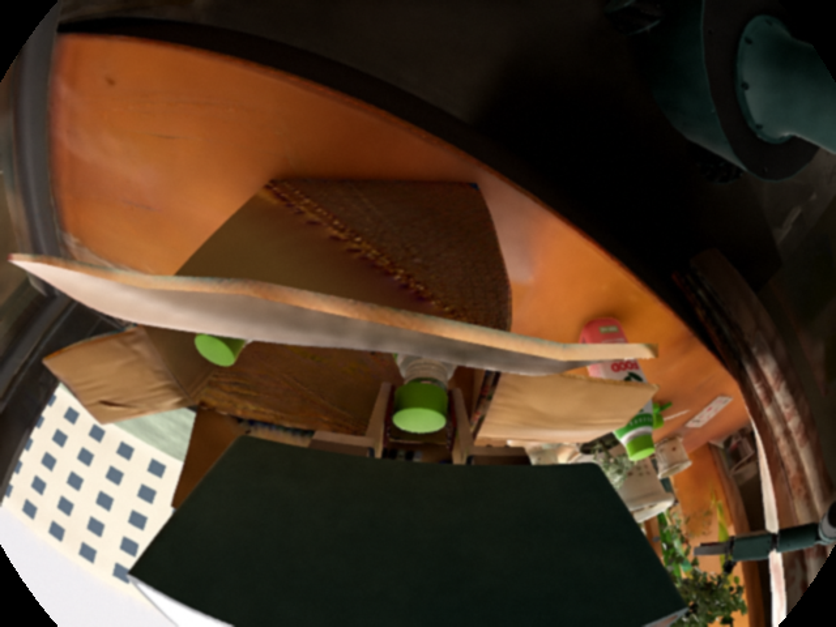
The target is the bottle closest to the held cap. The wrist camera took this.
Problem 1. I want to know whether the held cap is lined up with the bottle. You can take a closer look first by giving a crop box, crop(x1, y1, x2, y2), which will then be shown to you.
crop(360, 310, 500, 450)
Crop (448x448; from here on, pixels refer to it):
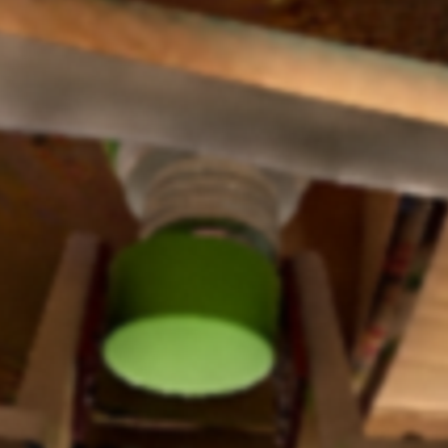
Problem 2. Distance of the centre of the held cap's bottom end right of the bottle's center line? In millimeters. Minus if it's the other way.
-2.7
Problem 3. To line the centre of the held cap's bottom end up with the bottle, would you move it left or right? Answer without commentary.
right
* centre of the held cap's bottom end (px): (192, 281)
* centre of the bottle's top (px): (208, 256)
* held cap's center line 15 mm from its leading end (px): (188, 352)
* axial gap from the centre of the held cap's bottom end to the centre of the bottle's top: 5.5 mm
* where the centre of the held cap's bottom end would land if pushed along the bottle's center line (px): (194, 256)
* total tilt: 1 deg
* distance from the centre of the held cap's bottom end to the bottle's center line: 2.7 mm
